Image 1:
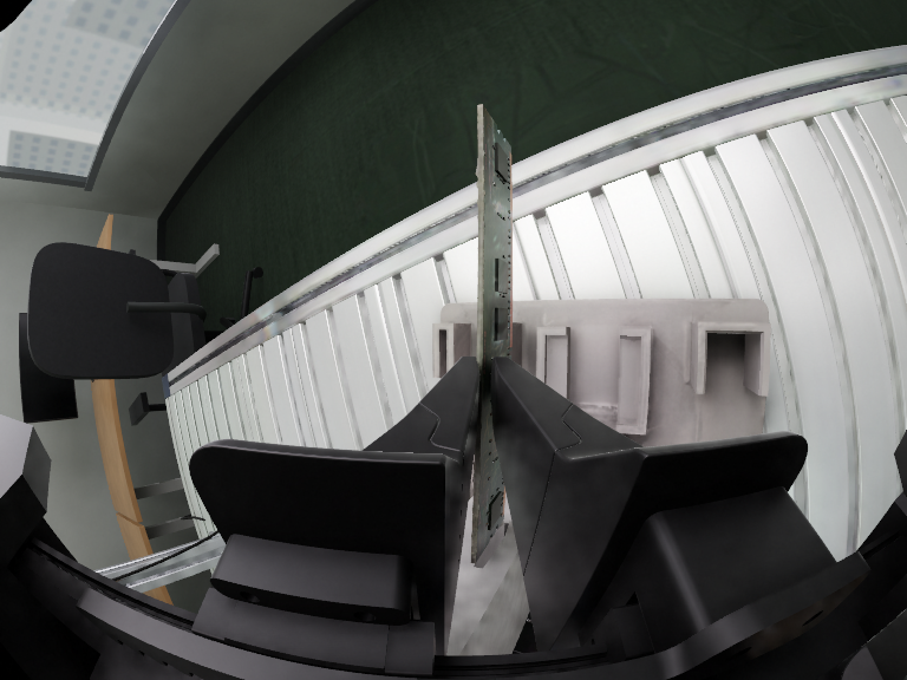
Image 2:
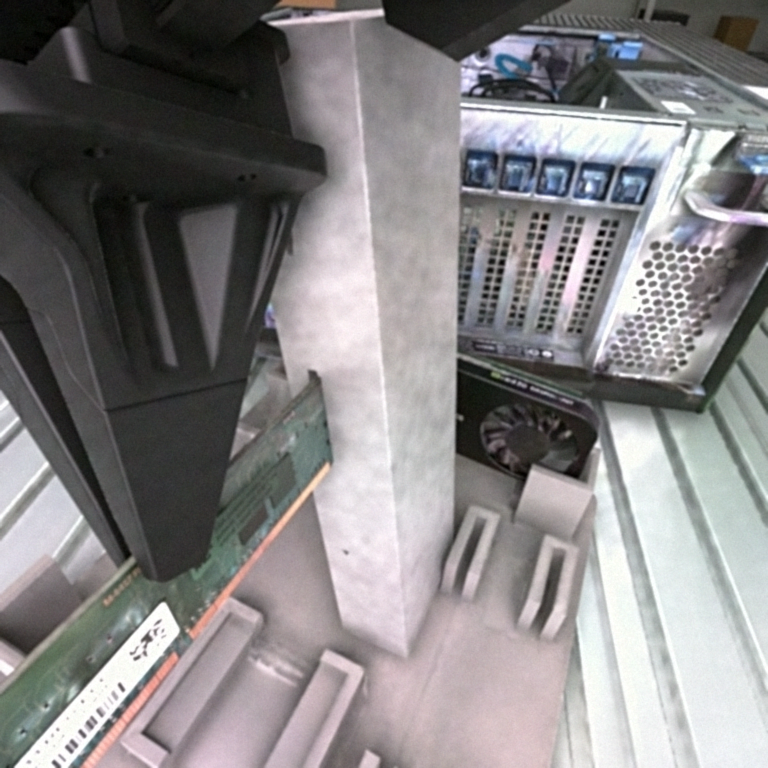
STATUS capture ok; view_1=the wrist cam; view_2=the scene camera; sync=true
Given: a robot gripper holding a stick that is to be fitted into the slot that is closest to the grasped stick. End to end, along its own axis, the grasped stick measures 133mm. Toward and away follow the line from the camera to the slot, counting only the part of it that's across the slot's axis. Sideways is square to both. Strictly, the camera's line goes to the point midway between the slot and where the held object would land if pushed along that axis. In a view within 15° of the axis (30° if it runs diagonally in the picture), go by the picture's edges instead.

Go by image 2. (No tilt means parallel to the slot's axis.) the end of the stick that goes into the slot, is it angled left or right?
right
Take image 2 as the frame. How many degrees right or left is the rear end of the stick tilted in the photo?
2° left.
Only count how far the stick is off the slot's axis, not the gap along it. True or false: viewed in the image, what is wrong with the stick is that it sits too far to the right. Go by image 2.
True
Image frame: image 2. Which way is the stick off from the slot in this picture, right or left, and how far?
Right, 2 mm
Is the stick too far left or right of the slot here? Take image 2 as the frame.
right
